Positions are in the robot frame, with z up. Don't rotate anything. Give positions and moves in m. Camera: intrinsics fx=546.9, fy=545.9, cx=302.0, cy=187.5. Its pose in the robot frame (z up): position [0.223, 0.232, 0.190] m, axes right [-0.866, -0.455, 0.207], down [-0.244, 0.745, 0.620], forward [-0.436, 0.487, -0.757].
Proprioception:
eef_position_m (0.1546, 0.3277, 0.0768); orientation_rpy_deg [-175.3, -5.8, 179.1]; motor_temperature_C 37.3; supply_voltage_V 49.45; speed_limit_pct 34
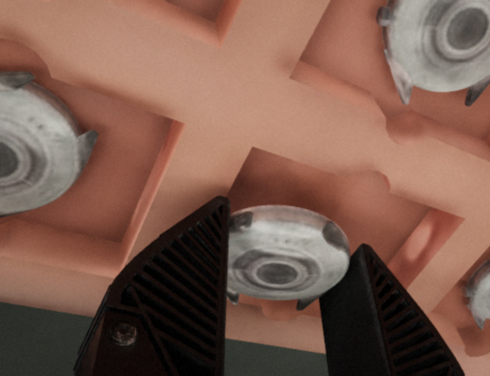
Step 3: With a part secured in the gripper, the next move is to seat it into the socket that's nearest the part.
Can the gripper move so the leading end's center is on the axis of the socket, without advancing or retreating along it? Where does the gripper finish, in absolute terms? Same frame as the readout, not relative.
(0.1332, 0.3335, 0.0768)

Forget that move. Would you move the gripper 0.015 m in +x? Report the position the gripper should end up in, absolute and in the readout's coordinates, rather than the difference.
(0.1696, 0.3277, 0.0768)
